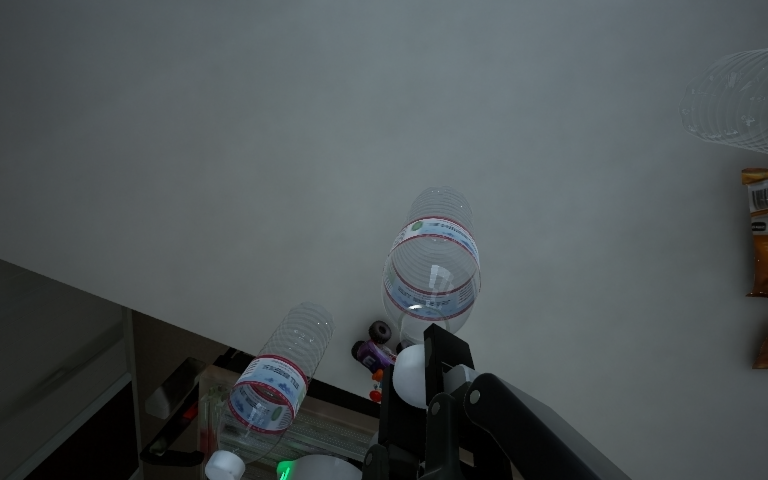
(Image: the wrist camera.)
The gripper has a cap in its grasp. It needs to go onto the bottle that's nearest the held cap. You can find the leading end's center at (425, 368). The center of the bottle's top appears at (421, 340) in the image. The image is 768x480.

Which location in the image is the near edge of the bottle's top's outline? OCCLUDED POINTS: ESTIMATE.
(423, 322)
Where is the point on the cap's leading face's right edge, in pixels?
(456, 373)
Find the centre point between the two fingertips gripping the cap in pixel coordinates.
(425, 357)
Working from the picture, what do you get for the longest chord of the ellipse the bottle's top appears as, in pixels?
45 px
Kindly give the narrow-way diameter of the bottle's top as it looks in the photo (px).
35 px
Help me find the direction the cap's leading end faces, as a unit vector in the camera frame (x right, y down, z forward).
[0.20, -0.39, 0.90]
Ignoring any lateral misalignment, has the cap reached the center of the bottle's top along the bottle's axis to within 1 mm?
No
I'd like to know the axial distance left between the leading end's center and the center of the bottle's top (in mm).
15.2 mm
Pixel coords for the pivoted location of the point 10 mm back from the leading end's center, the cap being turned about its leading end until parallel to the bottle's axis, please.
(423, 385)
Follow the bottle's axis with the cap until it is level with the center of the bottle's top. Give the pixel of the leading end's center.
(427, 345)
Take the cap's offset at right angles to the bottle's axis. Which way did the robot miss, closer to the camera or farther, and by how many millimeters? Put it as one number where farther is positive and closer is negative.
+2.8 mm
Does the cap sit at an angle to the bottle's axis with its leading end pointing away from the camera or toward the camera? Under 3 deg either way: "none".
none
